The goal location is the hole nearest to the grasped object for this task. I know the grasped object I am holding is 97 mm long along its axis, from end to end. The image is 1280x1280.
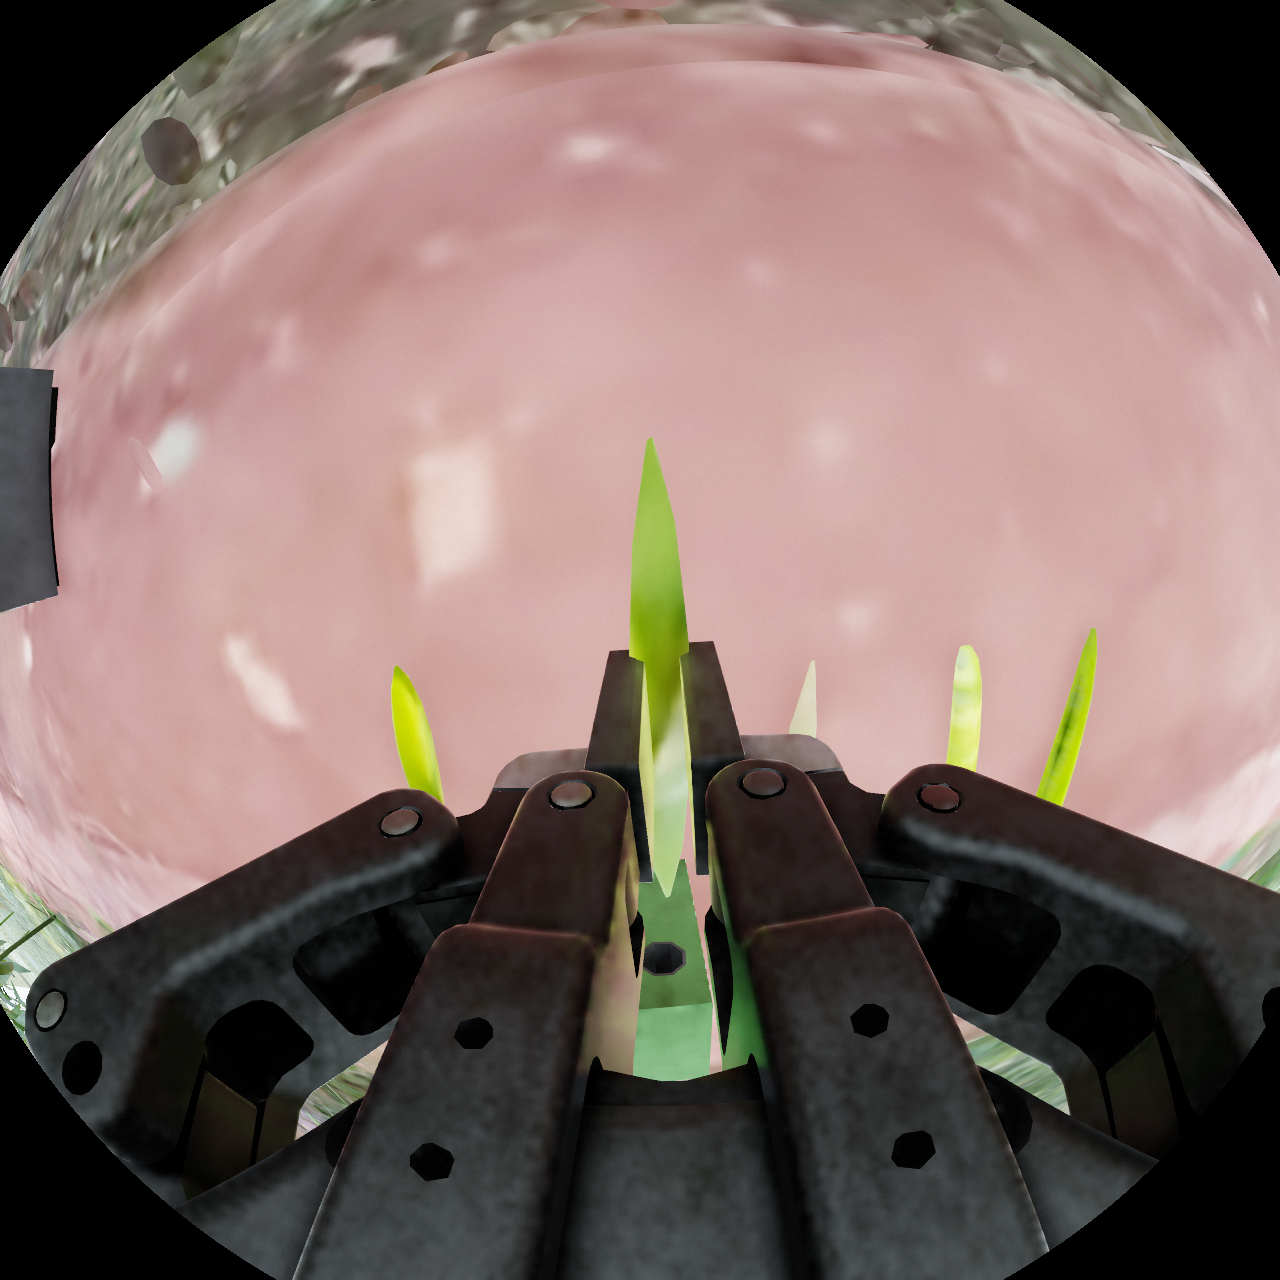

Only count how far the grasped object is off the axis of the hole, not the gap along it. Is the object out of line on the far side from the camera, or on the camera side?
On the camera side, 3.5 mm.

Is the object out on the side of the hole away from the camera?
No

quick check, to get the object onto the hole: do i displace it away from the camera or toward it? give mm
away from the camera, 3.5 mm

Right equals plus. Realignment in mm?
-2.3 mm

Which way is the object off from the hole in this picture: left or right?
right

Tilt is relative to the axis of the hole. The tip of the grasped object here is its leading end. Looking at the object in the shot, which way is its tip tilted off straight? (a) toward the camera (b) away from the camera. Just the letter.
b
